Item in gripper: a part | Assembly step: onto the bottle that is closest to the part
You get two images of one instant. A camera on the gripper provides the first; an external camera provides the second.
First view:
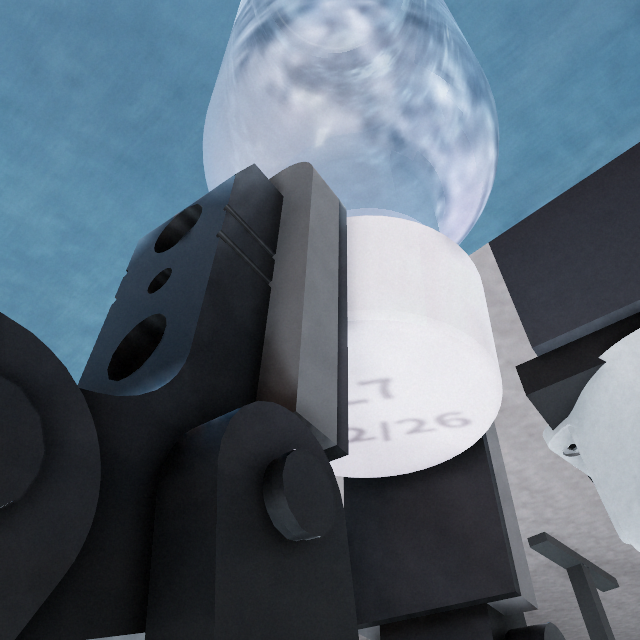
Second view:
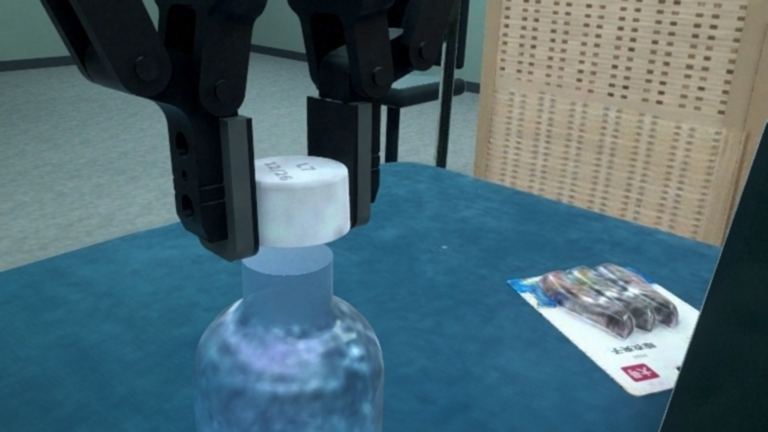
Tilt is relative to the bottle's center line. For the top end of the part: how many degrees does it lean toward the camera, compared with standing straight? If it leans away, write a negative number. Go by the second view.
-3°

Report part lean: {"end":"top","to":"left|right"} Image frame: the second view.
{"end":"top","to":"left"}

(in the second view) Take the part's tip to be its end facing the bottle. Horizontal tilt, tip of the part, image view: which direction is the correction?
Left

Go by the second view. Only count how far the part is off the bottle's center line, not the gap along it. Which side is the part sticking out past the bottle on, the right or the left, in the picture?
right

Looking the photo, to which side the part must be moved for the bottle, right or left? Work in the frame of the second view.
Left

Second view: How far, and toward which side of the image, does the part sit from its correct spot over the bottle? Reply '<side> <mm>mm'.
right 1.8mm
